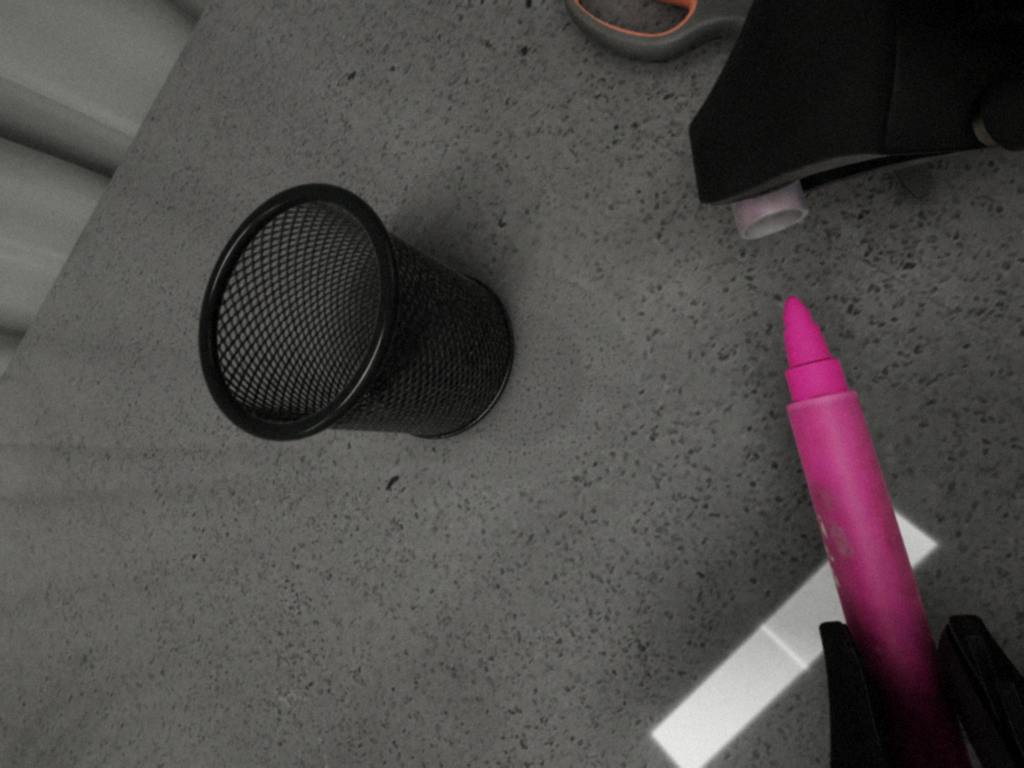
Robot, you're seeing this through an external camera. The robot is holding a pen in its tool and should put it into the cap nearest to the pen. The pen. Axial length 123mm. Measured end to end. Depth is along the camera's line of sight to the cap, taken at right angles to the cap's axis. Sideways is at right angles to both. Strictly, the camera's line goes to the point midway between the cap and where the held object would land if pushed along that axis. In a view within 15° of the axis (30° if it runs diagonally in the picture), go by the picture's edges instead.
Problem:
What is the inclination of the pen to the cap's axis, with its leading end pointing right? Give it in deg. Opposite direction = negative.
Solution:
0
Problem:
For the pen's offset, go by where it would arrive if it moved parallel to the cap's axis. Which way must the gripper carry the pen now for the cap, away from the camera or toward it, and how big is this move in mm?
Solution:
Toward the camera, 8.1 mm.
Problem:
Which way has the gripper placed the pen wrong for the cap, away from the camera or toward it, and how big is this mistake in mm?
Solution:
Away from the camera, 8.1 mm.
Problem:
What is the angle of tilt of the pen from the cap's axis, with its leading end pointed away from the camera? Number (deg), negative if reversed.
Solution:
0
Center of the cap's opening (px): (772, 223)
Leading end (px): (790, 296)
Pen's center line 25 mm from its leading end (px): (820, 397)
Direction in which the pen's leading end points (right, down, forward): [-0.19, -0.97, 0.16]
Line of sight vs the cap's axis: 72 degrees
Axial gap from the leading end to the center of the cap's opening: 16.1 mm
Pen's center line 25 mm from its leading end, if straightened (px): (821, 397)
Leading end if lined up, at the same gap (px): (792, 288)
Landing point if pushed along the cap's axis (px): (772, 235)
